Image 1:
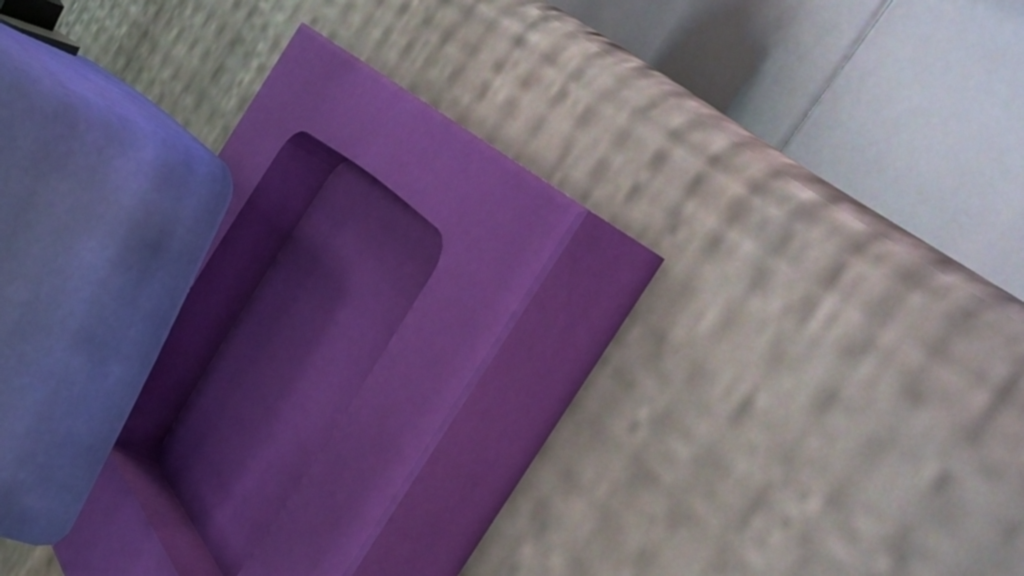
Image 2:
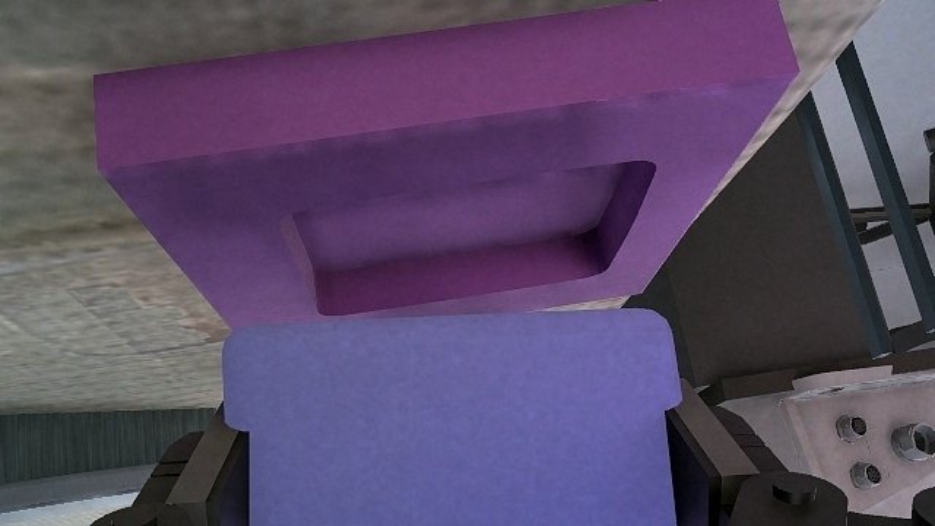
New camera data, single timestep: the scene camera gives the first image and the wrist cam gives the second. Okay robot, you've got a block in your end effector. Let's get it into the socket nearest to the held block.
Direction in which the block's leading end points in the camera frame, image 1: [0.72, 0.28, 0.64]
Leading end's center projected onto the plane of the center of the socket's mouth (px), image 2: [428, 222]
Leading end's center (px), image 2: [449, 342]
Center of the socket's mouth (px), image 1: [257, 347]
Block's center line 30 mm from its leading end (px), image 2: [456, 507]
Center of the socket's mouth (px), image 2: [469, 249]
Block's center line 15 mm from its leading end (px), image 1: [8, 266]
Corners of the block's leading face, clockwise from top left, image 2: [220, 321], [678, 302], [601, 356], [291, 369]
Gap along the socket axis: 24.3 mm
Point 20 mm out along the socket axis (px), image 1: [162, 300]
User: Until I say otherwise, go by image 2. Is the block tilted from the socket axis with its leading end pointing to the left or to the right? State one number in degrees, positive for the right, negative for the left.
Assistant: 7.1
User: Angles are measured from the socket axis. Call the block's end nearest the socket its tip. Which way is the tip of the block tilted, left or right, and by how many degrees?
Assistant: Right, 7.1 degrees
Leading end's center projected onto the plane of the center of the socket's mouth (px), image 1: [198, 345]
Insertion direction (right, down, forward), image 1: [0.71, 0.42, 0.56]
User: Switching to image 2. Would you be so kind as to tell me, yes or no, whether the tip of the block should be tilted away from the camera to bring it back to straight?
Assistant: Yes
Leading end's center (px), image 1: [85, 290]
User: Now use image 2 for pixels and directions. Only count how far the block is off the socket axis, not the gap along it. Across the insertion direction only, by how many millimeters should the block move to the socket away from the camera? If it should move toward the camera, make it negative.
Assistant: +20.5 mm
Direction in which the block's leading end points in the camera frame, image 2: [-0.05, -0.98, 0.21]
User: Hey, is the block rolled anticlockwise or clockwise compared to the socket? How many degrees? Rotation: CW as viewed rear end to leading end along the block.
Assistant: Anticlockwise, 0.7 degrees
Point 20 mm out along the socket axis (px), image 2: [485, 338]
